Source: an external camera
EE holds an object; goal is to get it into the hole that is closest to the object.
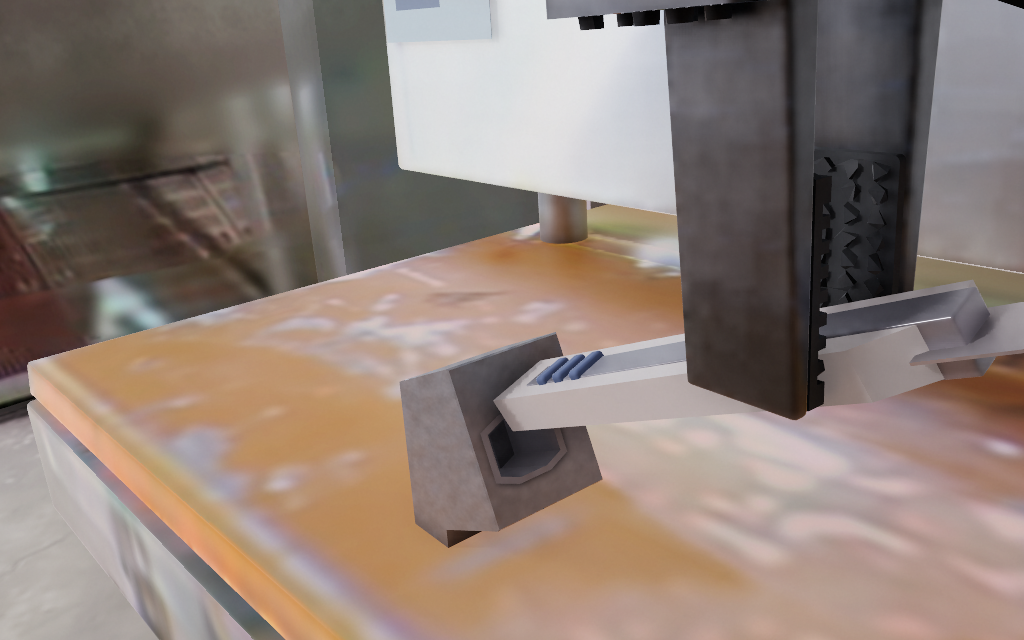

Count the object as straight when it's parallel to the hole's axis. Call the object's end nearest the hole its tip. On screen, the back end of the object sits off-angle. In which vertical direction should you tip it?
Up
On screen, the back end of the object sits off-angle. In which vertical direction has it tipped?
Down
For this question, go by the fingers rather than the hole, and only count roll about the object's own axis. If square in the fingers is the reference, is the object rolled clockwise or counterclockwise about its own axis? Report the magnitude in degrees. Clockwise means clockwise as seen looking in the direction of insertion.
Counterclockwise, 18°
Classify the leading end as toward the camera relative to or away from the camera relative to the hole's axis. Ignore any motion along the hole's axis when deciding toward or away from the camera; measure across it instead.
Away
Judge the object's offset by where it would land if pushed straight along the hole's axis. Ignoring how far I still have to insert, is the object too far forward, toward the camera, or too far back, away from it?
It's too far back.
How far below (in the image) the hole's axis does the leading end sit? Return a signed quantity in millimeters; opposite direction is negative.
-12.5
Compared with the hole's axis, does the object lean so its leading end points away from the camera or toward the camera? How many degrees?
Away, 2°
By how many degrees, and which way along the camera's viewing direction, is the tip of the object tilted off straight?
2° away from the camera
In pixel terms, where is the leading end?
x=526, y=395
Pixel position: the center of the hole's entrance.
x=525, y=442
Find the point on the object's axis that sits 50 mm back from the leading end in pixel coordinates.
x=647, y=378
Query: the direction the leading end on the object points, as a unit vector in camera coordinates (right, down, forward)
[-0.52, 0.15, 0.84]
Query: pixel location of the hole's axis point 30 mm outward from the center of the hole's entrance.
x=595, y=434
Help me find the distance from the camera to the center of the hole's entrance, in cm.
23.7 cm
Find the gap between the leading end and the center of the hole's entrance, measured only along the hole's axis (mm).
1.1 mm
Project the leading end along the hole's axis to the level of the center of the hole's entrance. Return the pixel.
x=524, y=395
